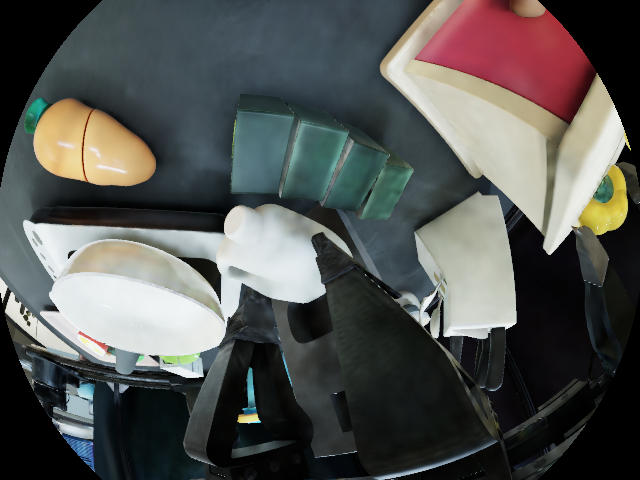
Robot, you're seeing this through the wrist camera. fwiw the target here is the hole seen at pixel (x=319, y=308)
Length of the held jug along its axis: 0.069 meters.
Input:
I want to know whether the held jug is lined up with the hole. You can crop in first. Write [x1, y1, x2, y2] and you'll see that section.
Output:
[160, 150, 430, 420]
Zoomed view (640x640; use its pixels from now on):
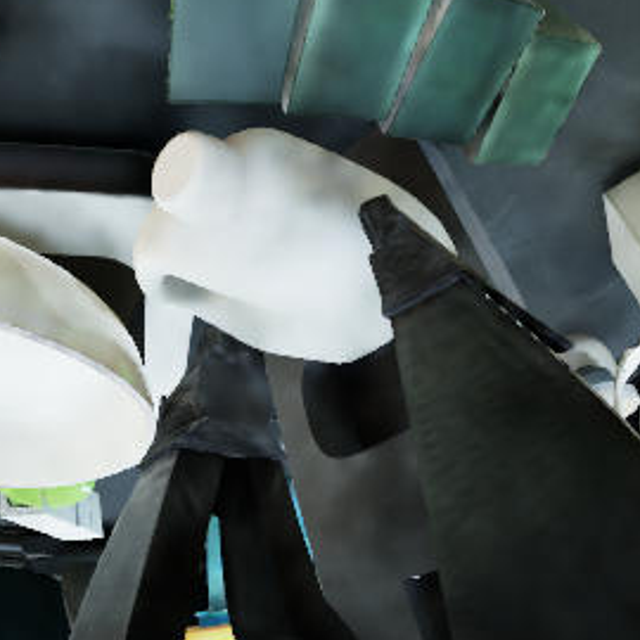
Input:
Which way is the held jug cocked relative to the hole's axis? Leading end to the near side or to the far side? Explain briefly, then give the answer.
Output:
Leading end at (379, 285)
50 mm back along its center line: (233, 229)
If it were straight, that would be at (222, 192)
The difference has a component of 23.1 px to the near side
At about 3.12 px/mm, that's 23.1 / 3.12 = 7.4 mm
Its rear end leans asin(7.4 / 50) = 9° that way, so its leading end points to the far side
So: Far side
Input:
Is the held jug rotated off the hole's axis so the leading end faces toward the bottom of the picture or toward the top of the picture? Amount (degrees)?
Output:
Up, 6°
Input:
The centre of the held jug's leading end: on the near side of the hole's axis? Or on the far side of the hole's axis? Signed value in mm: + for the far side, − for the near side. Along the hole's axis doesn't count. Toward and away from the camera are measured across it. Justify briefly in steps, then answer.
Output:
Leading end at (379, 285), hole at (377, 376)
Gap along the axis ≈ 3.4 mm
Pushed straight in, it lands at (386, 290)
Its miss has a component of 27.4 px to the far side
Scale that way ≈ 3.34 px/mm
Offset = 27.4 / 3.34 = 8.2 mm
So: 8.2
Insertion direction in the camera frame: [0.55, 0.42, 0.72]
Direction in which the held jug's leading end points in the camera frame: [0.48, 0.29, 0.83]
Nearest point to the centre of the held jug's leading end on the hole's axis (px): (369, 373)
